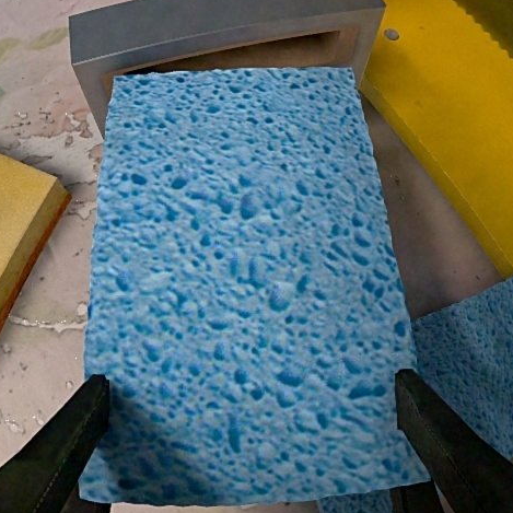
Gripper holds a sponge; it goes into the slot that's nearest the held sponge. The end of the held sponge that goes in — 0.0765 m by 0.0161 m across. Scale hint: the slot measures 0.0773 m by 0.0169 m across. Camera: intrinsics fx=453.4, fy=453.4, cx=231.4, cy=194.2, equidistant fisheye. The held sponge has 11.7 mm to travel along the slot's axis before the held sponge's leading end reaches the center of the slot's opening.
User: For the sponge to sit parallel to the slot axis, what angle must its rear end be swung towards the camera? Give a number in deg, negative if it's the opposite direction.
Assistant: -7
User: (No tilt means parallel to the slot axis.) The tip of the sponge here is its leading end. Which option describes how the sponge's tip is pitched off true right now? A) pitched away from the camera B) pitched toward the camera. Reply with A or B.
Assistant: A
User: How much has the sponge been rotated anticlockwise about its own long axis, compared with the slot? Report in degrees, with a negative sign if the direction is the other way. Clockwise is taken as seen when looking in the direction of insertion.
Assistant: 1
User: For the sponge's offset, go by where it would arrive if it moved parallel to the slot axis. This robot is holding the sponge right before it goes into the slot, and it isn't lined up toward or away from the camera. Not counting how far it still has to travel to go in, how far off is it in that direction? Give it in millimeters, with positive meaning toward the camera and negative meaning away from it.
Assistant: +4.6 mm
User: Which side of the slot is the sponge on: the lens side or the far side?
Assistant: the lens side
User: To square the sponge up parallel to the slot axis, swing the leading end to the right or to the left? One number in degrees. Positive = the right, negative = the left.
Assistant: -12
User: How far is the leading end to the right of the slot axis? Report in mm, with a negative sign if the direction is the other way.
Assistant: -3.5
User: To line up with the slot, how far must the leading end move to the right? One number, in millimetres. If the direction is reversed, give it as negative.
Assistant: 3.5
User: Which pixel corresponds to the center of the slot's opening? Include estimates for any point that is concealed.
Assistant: [236, 64]
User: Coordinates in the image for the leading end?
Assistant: [233, 84]
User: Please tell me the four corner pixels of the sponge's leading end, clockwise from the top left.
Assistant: [112, 75], [351, 64], [343, 97], [123, 107]
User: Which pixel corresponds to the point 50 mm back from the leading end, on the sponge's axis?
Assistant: [241, 222]
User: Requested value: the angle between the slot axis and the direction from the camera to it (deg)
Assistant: 50°
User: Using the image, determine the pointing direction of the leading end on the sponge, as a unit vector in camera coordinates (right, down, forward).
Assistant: [-0.04, -0.87, 0.50]
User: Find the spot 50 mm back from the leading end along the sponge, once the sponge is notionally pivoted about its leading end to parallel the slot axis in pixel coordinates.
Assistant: [282, 222]
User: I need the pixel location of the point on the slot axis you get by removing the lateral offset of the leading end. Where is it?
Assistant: [246, 88]
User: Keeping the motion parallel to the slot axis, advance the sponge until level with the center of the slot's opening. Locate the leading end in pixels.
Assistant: [224, 59]
